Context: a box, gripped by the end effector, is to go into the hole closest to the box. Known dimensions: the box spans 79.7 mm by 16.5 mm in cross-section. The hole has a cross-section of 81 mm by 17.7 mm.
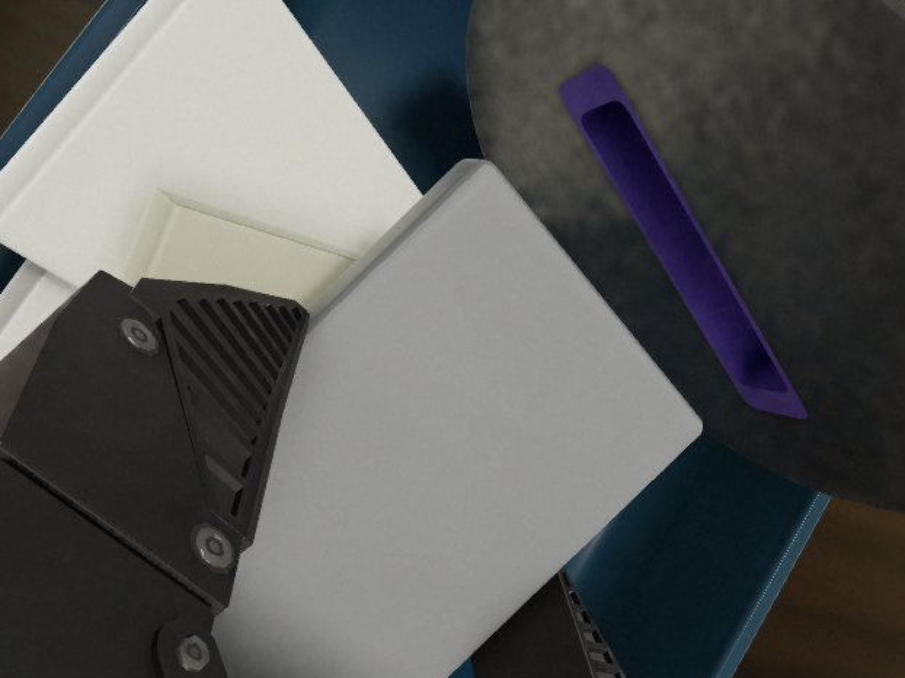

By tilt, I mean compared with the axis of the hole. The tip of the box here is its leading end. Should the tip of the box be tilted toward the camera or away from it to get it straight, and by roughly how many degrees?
Away from the camera, 12°

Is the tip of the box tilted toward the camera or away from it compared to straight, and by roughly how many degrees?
Toward the camera, 12°

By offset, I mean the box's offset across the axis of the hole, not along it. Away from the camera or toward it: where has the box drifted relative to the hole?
Toward it

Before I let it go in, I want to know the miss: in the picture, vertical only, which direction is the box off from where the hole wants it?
Up

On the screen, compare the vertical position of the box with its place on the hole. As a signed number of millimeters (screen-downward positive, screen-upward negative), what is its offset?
-7 mm

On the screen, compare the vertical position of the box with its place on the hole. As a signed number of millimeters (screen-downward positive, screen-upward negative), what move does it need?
+7 mm

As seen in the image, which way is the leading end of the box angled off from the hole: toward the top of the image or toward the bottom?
top
